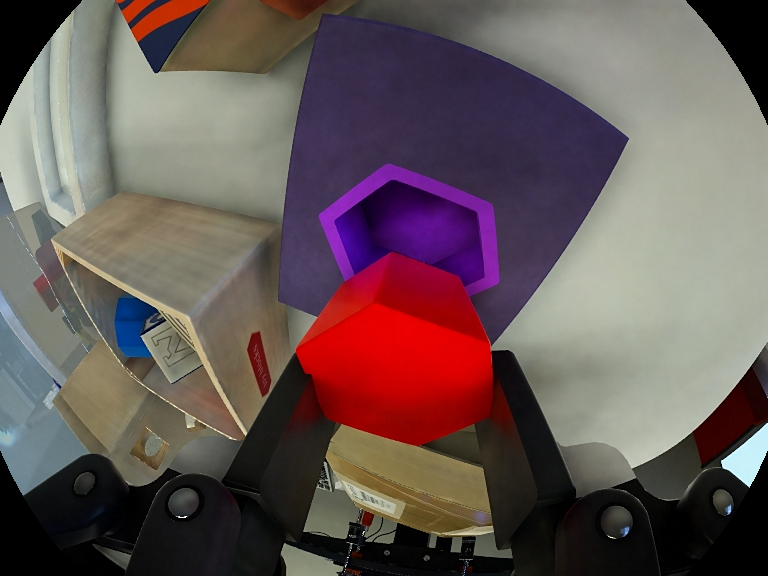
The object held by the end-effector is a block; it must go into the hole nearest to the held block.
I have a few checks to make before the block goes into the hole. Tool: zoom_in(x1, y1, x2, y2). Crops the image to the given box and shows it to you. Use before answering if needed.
zoom_in(170, 130, 610, 570)
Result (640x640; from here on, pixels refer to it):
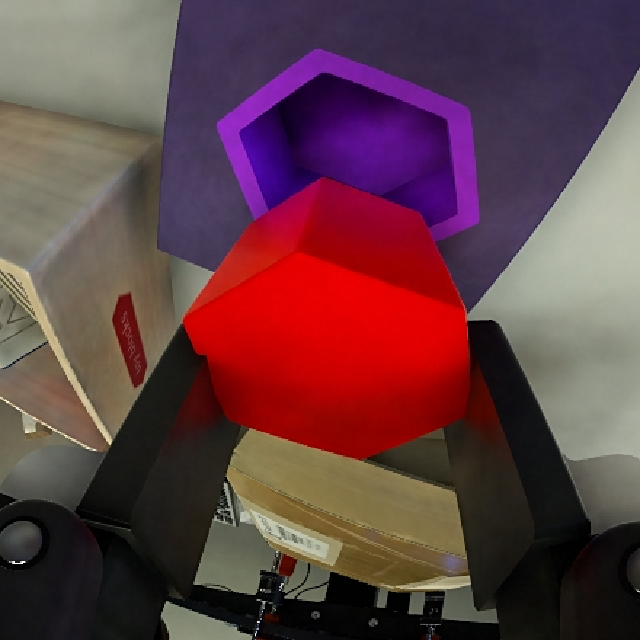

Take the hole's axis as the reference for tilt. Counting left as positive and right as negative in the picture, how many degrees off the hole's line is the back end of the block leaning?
-3°

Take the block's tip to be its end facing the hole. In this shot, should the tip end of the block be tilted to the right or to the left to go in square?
It should be tilted to the right.

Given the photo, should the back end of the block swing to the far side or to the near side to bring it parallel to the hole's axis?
Far side

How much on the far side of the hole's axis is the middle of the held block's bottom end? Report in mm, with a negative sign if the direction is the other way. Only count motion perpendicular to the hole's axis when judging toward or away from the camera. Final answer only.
+17.3

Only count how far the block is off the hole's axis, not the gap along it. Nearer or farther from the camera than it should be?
farther

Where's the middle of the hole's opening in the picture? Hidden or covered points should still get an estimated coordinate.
(350, 172)

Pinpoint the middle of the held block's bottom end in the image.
(343, 256)

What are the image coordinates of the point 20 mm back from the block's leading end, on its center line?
(340, 302)

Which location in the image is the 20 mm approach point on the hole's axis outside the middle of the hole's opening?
(333, 233)

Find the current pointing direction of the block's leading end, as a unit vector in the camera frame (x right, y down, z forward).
[0.10, -0.33, 0.94]

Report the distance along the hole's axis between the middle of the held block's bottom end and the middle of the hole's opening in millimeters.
5.4 mm

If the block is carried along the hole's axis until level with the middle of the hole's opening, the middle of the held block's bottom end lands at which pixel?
(347, 240)
